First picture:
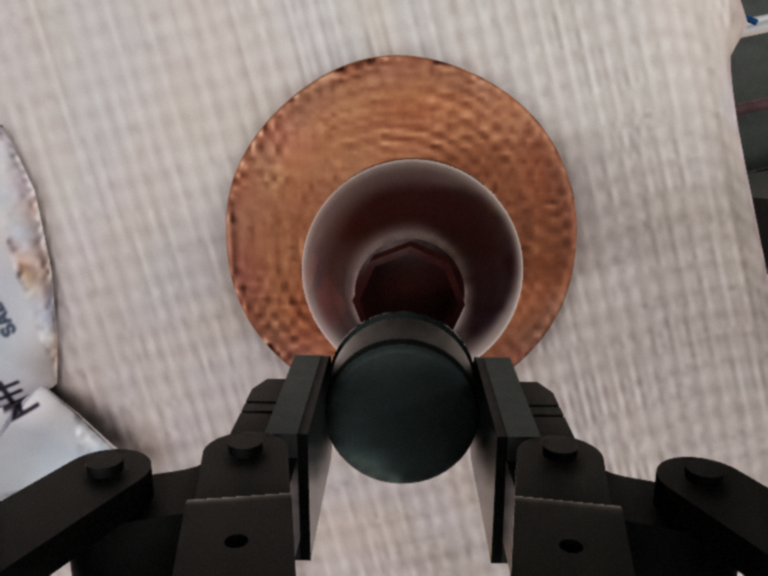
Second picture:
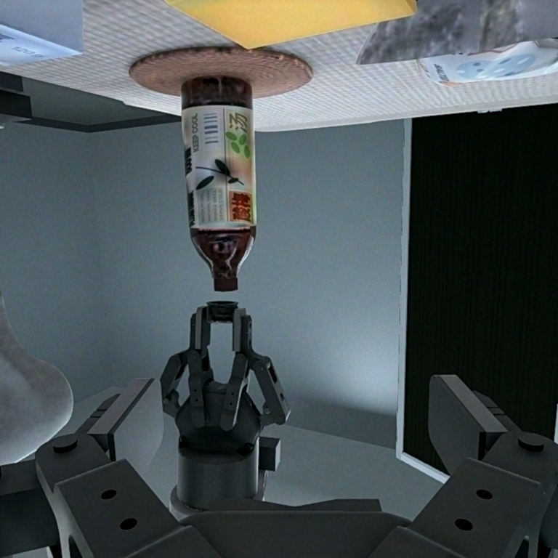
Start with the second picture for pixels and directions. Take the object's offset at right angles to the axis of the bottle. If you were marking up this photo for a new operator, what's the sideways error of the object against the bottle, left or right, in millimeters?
Left, 3.8 mm
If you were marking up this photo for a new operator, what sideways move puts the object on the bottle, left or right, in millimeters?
Right, 3.8 mm
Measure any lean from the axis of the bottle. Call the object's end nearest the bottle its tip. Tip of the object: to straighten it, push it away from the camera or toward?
Toward
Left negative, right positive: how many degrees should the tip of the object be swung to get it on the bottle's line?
-3°
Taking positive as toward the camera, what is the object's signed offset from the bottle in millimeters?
+14.2 mm
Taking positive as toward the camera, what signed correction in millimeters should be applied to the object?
-14.2 mm
